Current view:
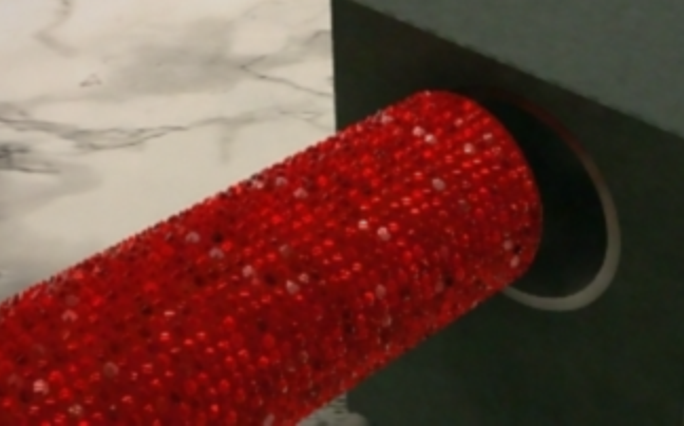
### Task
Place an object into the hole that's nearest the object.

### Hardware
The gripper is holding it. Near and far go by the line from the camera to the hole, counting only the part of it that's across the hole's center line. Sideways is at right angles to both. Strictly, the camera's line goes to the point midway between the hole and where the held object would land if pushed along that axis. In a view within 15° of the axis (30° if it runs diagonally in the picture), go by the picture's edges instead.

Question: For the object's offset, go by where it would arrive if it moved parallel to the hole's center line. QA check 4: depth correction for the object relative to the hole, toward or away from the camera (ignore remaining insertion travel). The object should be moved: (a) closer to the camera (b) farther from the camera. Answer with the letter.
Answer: a
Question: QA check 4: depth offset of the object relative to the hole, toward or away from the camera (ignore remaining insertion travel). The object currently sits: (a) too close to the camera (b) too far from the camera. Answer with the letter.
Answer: b
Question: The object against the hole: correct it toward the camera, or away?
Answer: toward the camera
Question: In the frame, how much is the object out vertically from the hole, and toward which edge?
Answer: 8 mm, toward the top edge
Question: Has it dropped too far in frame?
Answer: No
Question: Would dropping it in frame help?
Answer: Yes
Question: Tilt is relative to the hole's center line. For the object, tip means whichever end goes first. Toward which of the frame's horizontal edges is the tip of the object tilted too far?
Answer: Toward the bottom edge
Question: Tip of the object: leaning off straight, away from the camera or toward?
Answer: Toward
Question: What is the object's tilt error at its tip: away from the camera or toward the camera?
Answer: The tip is off by 3° toward the camera.
